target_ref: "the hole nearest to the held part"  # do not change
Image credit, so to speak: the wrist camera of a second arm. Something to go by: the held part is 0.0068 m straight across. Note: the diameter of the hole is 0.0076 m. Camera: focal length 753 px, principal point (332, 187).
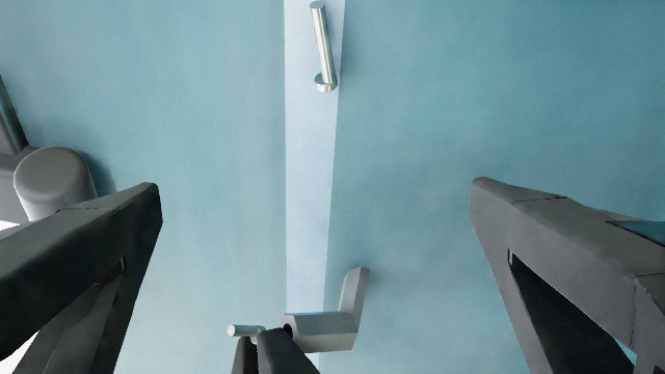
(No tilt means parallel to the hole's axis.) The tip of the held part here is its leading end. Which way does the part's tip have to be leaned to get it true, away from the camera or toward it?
Toward

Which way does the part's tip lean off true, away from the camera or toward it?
Away

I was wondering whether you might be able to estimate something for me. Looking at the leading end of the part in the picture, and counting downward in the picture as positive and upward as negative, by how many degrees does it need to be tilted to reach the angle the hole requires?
-4°

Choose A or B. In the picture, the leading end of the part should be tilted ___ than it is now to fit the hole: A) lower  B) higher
B

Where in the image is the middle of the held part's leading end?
(261, 335)

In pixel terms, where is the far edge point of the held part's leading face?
(255, 335)

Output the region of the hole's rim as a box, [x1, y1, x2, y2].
[282, 323, 292, 344]

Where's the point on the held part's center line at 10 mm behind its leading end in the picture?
(240, 334)

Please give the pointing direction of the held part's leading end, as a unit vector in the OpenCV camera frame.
[0.67, 0.17, 0.73]

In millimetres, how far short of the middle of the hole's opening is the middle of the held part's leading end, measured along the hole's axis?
10.9 mm

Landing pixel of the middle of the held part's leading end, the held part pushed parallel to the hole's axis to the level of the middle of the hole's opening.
(287, 333)

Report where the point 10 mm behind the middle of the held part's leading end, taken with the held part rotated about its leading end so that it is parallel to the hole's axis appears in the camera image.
(236, 336)
